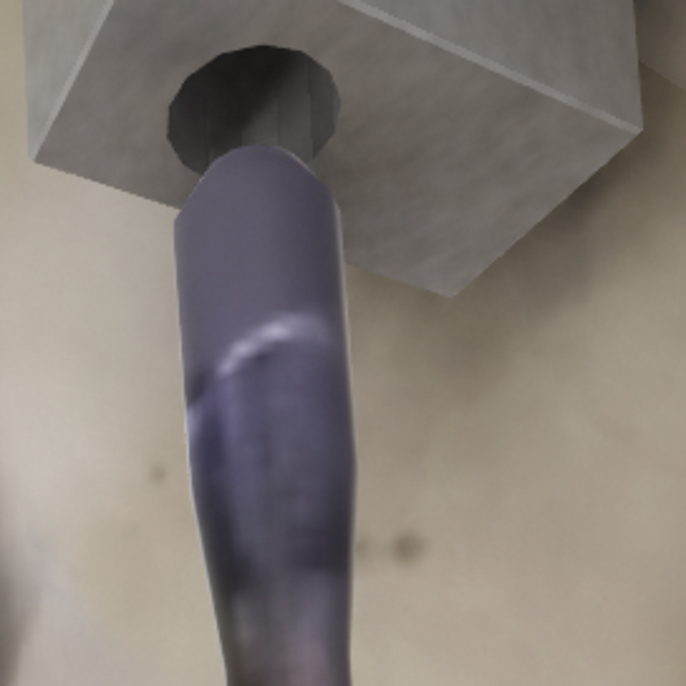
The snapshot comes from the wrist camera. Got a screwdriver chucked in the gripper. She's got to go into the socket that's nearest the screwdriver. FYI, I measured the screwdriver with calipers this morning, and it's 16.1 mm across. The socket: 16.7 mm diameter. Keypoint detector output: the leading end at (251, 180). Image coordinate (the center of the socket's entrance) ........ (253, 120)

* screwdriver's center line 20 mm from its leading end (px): (266, 390)
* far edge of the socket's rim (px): (256, 184)
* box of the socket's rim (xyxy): [167, 45, 339, 184]
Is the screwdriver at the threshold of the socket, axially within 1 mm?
no
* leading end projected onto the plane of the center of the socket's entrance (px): (248, 118)
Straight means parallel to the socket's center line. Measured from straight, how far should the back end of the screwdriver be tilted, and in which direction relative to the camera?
3°, toward the camera
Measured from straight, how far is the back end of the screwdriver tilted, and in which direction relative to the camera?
3°, away from the camera
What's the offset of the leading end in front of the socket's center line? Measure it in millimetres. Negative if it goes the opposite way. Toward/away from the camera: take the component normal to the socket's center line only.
0
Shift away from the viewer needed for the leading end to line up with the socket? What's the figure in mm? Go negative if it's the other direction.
0
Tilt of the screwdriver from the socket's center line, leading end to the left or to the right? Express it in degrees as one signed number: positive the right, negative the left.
-1
